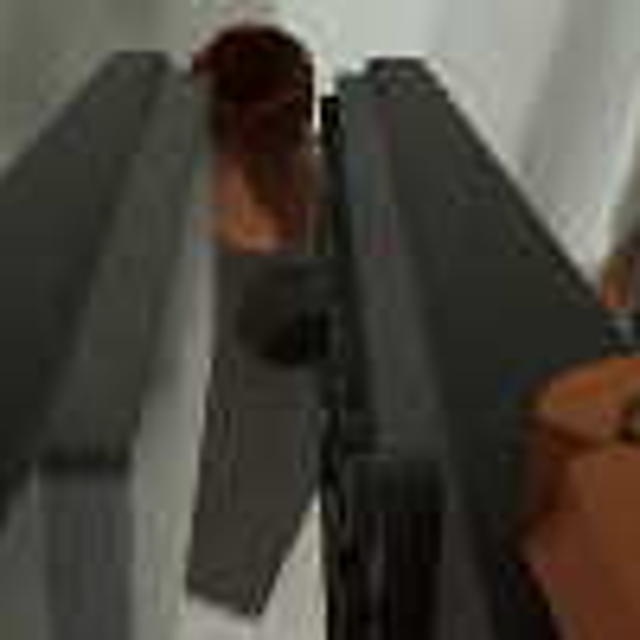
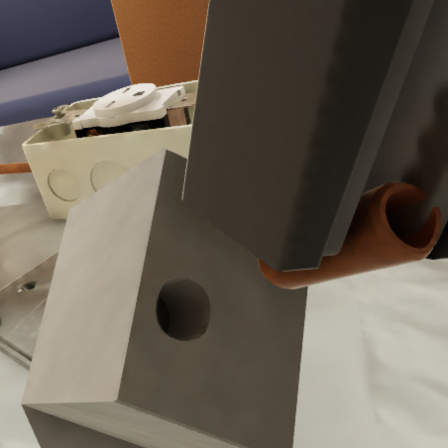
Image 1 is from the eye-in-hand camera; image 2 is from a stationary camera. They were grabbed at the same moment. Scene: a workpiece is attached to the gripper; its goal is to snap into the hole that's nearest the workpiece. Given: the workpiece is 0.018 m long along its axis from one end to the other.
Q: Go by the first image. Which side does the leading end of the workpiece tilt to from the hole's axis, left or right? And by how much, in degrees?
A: Left, 6.7 degrees

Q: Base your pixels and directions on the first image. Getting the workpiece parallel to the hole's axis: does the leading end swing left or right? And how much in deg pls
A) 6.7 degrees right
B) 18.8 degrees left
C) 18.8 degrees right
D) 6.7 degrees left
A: A

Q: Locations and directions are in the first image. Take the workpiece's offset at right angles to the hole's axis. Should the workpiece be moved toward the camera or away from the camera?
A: away from the camera

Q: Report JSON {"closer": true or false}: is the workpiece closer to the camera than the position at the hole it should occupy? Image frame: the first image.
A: {"closer": true}

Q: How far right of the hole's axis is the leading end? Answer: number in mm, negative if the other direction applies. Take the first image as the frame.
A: +0.9
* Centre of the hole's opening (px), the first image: [297, 312]
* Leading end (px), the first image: [271, 211]
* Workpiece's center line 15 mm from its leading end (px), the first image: [254, 91]
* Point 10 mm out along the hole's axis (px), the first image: [276, 257]
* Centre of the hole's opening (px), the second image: [183, 308]
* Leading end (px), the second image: [281, 258]
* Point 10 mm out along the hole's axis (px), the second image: [228, 297]
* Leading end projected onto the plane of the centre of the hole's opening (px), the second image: [170, 291]
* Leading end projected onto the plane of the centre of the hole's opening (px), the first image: [318, 341]

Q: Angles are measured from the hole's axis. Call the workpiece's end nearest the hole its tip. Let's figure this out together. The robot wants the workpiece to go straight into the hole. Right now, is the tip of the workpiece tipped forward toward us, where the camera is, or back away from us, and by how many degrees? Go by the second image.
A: Back away from us, 6.9 degrees.

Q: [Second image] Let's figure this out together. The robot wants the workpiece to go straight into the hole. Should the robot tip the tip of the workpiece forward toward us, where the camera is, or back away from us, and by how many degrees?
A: Forward toward us, 6.9 degrees.
